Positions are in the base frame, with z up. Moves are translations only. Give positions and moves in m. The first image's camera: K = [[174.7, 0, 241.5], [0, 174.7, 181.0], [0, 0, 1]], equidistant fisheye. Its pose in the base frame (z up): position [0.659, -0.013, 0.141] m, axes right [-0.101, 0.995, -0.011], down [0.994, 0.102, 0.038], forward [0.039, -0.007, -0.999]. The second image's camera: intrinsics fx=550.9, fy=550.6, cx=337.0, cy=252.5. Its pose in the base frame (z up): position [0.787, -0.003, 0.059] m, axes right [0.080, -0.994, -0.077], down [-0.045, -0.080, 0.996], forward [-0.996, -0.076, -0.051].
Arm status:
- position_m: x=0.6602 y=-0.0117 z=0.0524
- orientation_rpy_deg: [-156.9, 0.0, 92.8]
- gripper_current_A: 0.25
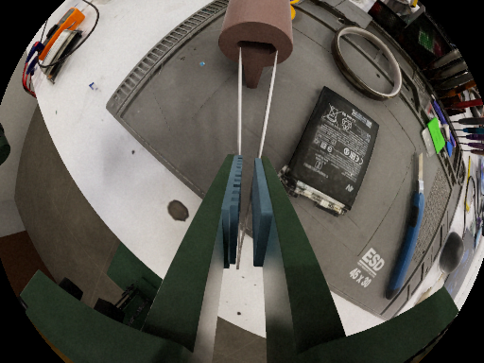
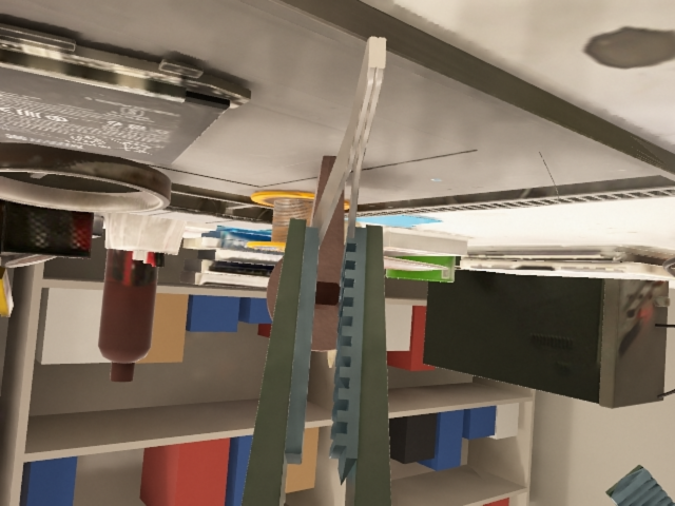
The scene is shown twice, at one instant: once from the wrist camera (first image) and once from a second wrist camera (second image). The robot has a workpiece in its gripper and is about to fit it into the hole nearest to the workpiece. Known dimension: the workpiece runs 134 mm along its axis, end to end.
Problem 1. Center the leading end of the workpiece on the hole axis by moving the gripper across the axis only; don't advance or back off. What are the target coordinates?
x=0.6602 y=-0.0135 z=0.0497
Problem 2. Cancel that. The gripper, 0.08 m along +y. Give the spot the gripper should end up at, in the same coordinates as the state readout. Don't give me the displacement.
x=0.6602 y=0.0683 z=0.0524
